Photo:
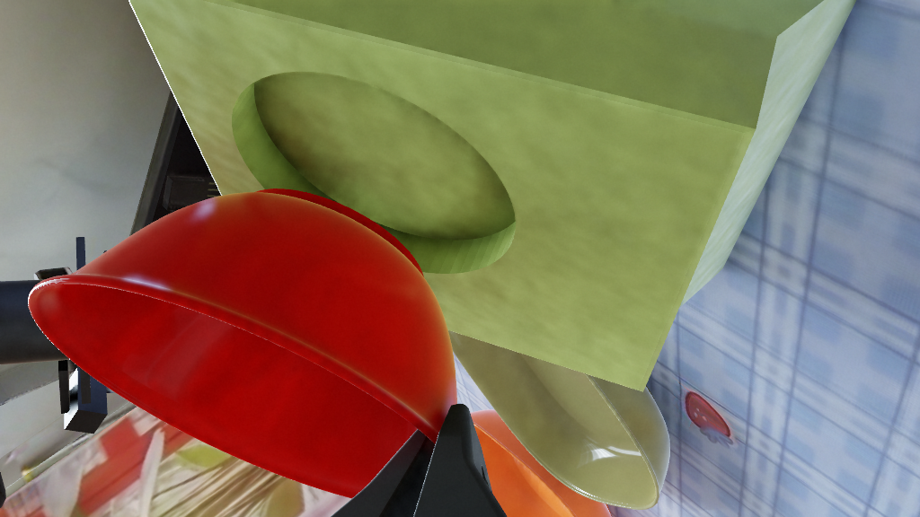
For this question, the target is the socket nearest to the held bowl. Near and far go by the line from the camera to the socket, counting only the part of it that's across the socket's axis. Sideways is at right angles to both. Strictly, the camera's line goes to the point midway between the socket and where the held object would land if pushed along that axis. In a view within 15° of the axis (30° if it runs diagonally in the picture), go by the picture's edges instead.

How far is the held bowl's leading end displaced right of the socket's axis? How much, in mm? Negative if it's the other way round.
-1.0
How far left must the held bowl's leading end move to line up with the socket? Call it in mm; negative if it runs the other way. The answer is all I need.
-1.0
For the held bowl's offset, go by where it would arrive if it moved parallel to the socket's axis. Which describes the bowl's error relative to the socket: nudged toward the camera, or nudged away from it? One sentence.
It's nudged away from the camera.
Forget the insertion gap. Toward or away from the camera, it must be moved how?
Toward the camera
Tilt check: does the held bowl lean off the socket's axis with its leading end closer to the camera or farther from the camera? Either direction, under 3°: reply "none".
none
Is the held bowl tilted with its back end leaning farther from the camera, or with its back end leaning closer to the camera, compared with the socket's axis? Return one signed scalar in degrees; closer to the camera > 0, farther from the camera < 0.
1
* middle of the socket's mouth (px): [371, 185]
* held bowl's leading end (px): [331, 253]
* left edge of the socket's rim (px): [232, 112]
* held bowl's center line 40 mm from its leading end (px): [264, 383]
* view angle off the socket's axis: 59°
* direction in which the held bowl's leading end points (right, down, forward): [0.33, -0.81, 0.49]
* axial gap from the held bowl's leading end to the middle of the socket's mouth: 14.5 mm
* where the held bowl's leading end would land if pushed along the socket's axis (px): [353, 212]
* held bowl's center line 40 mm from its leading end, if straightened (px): [263, 383]
